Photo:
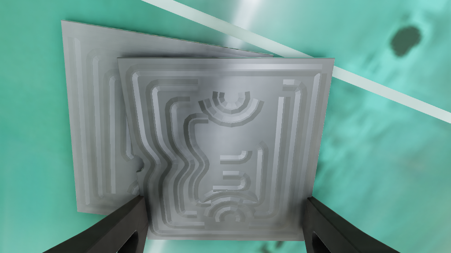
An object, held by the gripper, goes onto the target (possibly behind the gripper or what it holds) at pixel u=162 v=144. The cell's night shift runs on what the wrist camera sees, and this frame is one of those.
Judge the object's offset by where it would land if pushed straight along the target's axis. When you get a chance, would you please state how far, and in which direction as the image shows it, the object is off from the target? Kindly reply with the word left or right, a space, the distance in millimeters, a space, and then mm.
right 25.3 mm

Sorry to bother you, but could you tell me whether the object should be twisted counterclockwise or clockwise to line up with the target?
Clockwise
